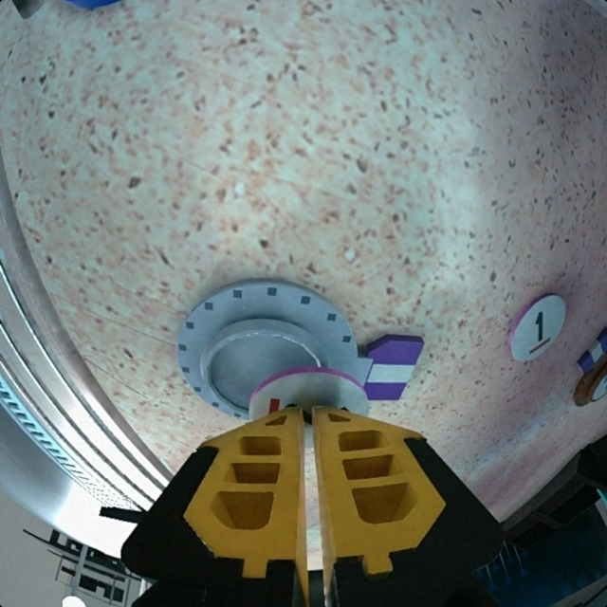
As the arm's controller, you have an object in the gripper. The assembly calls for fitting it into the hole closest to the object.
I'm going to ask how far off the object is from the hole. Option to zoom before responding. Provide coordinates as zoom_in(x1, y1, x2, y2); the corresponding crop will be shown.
zoom_in(180, 250, 490, 560)
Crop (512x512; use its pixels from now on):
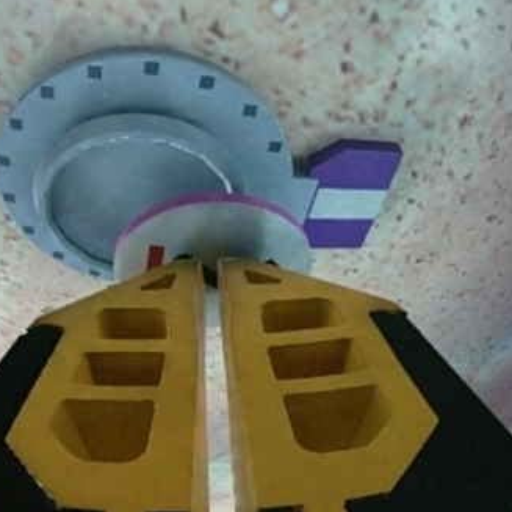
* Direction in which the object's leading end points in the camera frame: [-0.04, -0.49, 0.87]
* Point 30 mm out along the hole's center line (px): (132,330)
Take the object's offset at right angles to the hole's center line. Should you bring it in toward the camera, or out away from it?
In toward the camera
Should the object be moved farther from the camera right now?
No
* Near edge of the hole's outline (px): (134,138)
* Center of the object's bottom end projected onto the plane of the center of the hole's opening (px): (208,218)
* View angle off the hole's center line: 45°
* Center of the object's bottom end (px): (212,263)
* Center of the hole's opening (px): (139,216)
